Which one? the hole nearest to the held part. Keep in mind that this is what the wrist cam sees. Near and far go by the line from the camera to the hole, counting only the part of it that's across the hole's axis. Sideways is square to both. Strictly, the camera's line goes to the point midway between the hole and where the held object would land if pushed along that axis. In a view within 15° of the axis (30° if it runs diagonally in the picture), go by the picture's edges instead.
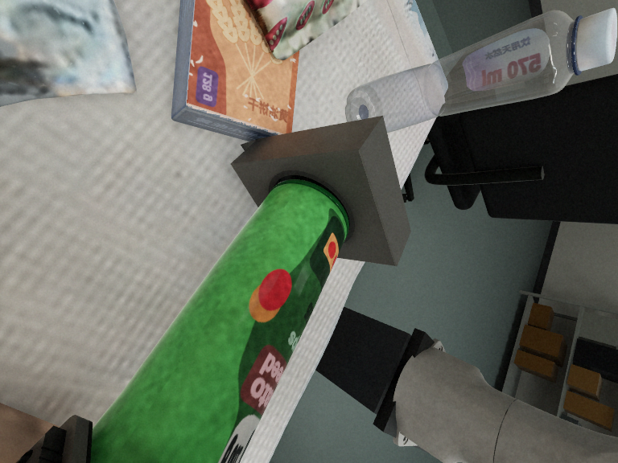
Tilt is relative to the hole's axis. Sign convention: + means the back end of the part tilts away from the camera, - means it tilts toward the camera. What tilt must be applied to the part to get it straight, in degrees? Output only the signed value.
+4
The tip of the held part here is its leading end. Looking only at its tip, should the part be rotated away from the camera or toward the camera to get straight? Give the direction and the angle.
Toward the camera, 4°
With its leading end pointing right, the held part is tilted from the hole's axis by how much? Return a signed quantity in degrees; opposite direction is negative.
-3
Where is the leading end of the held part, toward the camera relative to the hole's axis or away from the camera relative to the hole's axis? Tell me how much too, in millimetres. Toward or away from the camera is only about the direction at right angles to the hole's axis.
toward, 1 mm
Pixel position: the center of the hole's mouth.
(309, 211)
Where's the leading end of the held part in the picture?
(308, 214)
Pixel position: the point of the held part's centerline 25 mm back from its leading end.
(294, 238)
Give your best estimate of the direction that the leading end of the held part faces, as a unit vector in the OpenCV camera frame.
[0.40, -0.70, 0.60]
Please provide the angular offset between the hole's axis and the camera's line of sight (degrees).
54°
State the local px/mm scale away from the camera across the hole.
0.8
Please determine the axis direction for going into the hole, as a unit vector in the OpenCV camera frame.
[0.47, -0.69, 0.55]
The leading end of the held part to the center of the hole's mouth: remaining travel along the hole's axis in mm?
4 mm
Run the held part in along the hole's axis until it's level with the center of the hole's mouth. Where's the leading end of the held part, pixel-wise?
(310, 211)
